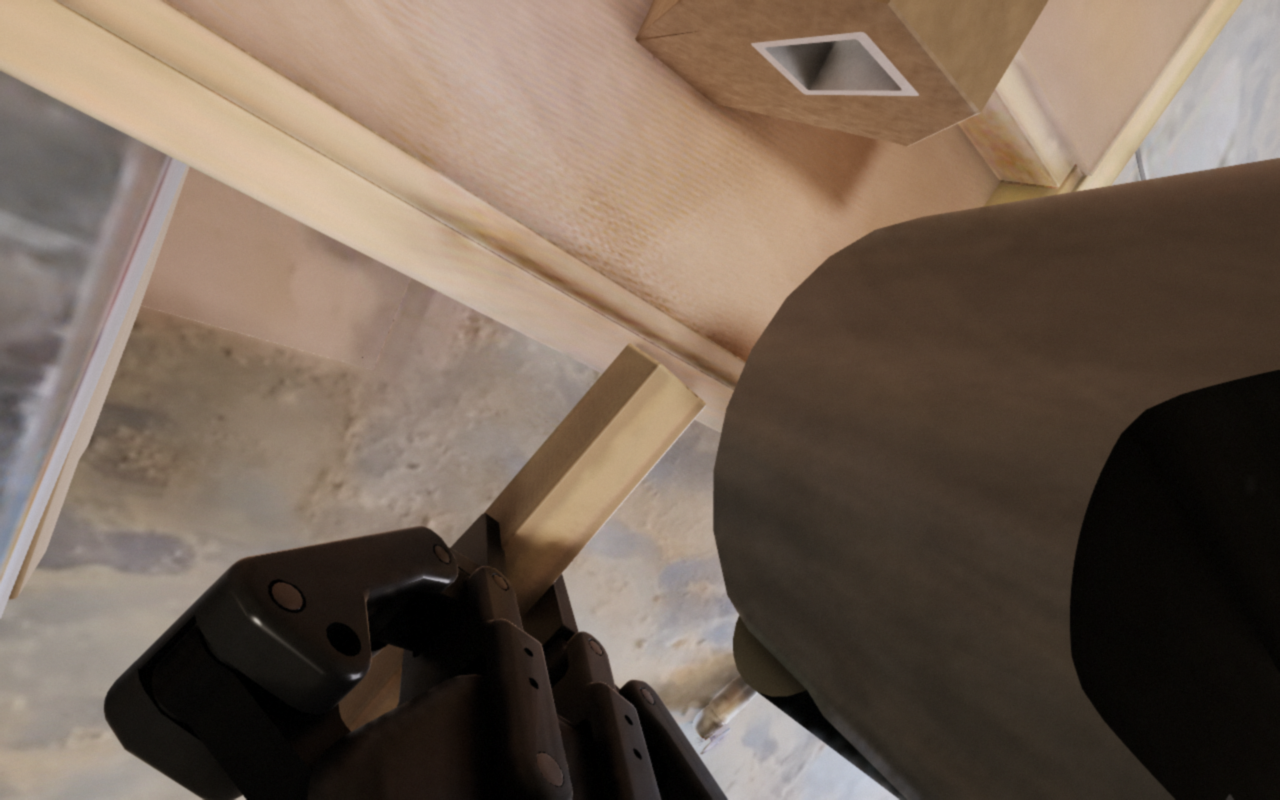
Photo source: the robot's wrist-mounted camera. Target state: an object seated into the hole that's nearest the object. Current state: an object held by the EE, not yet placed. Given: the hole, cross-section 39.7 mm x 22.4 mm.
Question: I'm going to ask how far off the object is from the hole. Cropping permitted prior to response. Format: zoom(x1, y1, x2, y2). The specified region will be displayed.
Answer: zoom(310, 0, 1040, 730)
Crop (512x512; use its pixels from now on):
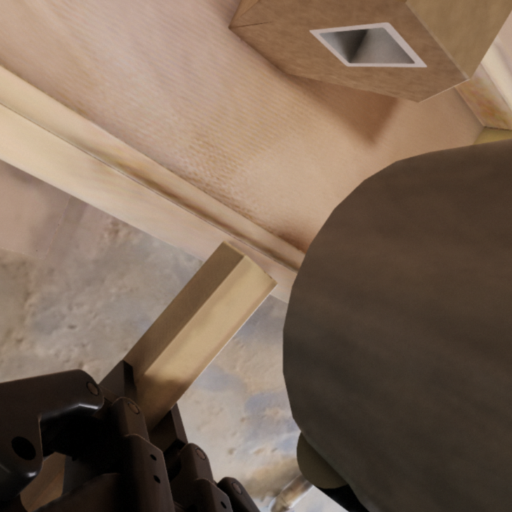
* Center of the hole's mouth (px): x=364, y=47
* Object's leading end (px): x=249, y=260
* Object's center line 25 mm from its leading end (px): x=213, y=302
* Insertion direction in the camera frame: [0.47, -0.86, -0.19]
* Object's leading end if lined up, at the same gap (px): x=249, y=258
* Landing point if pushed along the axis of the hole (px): x=367, y=44
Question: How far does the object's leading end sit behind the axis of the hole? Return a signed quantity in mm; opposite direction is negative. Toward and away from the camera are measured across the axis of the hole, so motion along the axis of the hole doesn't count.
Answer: -4.2
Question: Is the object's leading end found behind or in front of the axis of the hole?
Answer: In front
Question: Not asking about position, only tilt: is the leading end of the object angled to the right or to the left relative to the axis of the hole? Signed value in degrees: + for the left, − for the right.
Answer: -11.9
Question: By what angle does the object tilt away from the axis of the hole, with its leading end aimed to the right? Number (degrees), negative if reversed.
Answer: 11.9
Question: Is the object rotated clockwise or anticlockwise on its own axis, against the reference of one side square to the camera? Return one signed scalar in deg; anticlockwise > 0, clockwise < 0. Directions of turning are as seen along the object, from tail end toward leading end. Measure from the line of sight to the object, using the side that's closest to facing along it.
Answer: -21.0
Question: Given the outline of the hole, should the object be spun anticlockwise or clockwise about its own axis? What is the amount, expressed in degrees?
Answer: Clockwise, 15.7 degrees
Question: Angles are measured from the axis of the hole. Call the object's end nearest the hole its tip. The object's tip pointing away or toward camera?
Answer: away
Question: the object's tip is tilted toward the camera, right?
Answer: no
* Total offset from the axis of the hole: 4.3 mm
